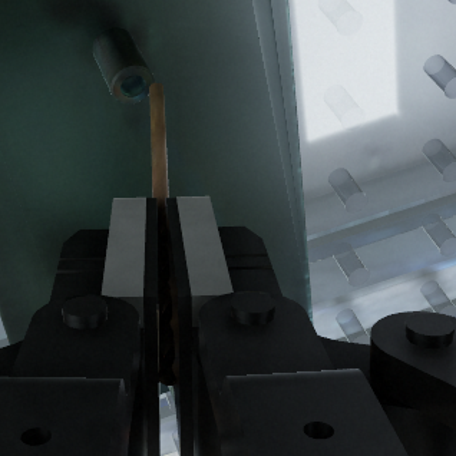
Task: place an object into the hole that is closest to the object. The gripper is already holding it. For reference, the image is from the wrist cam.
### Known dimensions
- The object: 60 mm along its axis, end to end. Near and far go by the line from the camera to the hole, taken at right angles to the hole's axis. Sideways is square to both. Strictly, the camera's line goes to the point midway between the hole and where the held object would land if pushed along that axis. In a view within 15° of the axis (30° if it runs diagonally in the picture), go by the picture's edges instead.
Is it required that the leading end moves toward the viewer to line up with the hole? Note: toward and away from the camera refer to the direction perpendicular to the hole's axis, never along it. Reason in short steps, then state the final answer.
Leading end at (156, 87), hole at (133, 86)
Gap along the axis ≈ 0.7 mm
Pushed straight in, it lands at (155, 84)
Its miss has a component of 9.0 px away from the viewer
Scale that way ≈ 4.57 px/mm
Offset = 9.0 / 4.57 = 2.0 mm
Answer: Yes
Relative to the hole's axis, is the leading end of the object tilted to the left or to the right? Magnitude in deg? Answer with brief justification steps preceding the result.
Leading end at (156, 87)
50 mm back along its center line: (165, 321)
If it were straight, that would be at (261, 284)
The difference has a component of 103.1 px to the left
At about 7.39 px/mm, that's 103.1 / 7.39 = 14.0 mm
Its rear end leans asin(14.0 / 50) = 16° that way, so its leading end points to the right
Answer: Right, 16 deg
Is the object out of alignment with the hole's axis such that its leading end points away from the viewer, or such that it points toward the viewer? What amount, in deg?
0 deg
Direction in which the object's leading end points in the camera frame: [-0.02, -0.62, 0.78]
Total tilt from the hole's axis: 16 deg
